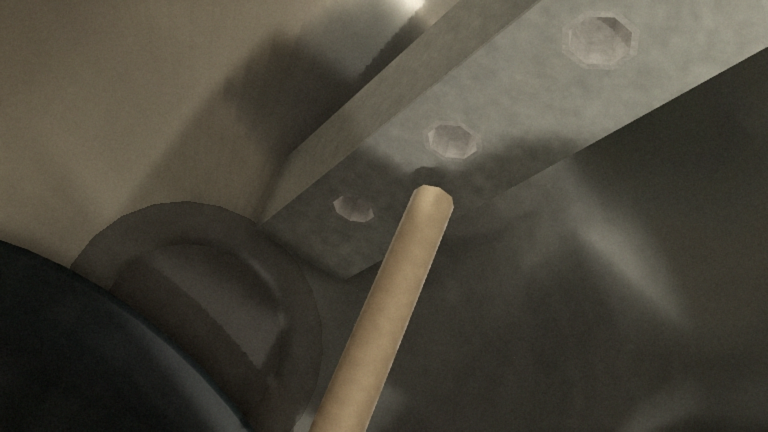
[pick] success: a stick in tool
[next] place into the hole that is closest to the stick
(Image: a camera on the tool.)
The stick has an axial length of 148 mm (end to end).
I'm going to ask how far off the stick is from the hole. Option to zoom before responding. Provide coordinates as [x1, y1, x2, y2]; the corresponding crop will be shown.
[330, 60, 560, 290]
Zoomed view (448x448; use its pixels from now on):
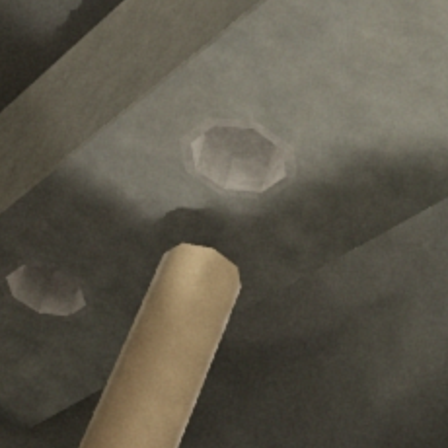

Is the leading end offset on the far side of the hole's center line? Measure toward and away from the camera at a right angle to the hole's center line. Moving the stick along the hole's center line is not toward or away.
Yes

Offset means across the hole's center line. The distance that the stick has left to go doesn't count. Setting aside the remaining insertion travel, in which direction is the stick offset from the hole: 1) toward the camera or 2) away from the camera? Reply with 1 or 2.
2

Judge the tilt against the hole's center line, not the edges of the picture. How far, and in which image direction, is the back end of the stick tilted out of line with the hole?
5° to the left

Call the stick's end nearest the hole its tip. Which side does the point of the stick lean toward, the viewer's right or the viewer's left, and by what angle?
The viewer's right, 5°
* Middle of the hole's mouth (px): [238, 159]
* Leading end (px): [202, 270]
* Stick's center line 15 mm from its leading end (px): [164, 361]
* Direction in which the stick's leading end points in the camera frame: [0.35, -0.77, 0.53]
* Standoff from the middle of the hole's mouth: 16 mm
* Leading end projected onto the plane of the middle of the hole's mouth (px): [228, 180]
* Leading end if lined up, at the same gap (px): [212, 251]
